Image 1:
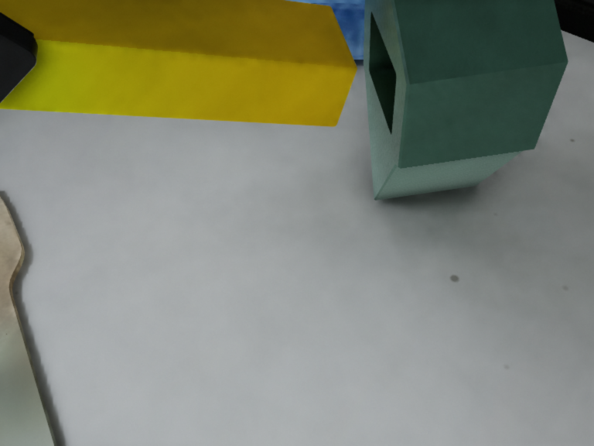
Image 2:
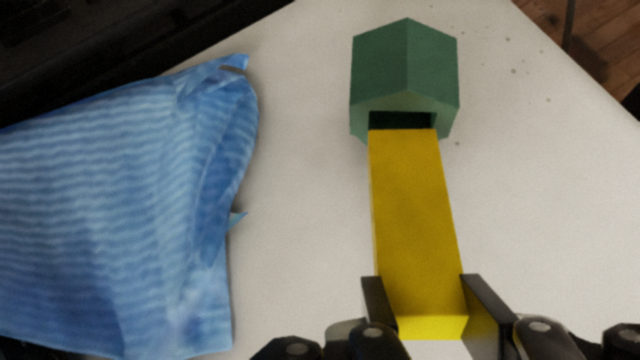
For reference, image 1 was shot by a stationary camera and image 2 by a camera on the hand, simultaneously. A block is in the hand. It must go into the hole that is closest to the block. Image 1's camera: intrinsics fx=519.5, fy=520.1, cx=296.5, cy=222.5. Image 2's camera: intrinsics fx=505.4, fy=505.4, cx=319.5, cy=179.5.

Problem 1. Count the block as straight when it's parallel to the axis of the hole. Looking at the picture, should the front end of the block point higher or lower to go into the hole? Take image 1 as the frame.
higher
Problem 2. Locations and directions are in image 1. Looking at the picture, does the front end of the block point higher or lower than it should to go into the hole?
lower
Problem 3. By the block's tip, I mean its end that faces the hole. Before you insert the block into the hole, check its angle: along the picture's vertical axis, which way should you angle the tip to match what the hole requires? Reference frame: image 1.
Up
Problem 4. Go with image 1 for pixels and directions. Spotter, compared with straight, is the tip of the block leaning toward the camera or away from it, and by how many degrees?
Away from the camera, 14.1°
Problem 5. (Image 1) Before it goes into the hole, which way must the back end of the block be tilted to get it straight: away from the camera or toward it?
The back end must be tilted 14.1° away from the camera.
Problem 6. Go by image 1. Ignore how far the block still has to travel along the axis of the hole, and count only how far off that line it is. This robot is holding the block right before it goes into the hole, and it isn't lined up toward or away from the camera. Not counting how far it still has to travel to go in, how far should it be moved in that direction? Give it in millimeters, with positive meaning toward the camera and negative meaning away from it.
-2 mm
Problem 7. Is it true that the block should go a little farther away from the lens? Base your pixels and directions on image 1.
Yes
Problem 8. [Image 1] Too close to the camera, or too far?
Too close.
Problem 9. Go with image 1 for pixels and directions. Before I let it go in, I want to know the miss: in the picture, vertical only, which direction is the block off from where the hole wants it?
Up
